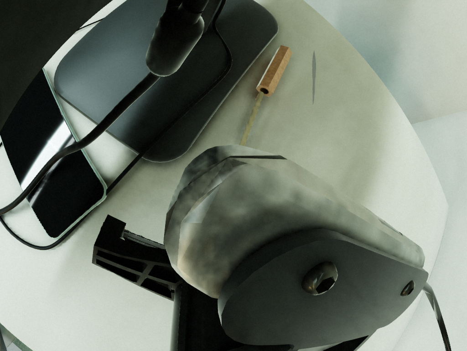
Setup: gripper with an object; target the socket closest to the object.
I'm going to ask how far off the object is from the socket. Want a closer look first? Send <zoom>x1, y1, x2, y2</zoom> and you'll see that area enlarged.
<zoom>200, 60, 300, 160</zoom>
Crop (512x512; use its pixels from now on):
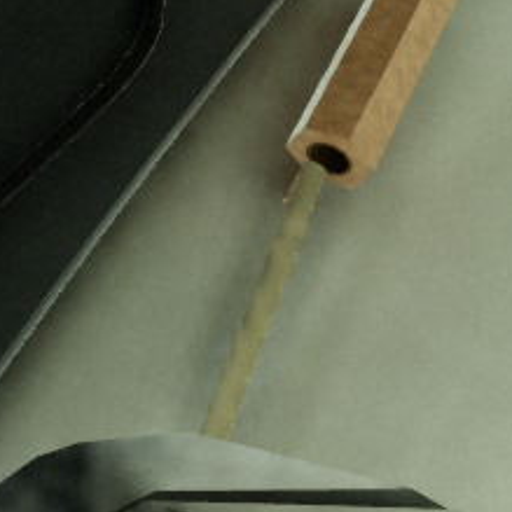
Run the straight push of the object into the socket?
Not yet. Tilt the object's rear end 5 degrees left and 5 degrees towards the camera, pivoting on its leading end. Move the object 1.5 mm right. Then slide it straight in.
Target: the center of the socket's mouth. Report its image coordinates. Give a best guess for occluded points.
[328, 159]
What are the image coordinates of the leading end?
[314, 168]
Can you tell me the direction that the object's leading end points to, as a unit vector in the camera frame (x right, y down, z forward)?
[0.35, -0.93, 0.11]
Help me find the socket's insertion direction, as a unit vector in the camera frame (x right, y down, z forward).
[0.43, -0.88, 0.20]
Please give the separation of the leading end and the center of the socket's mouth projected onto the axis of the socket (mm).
2.7 mm
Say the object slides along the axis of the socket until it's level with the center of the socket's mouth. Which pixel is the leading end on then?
[320, 157]
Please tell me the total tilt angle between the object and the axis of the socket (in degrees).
7 degrees
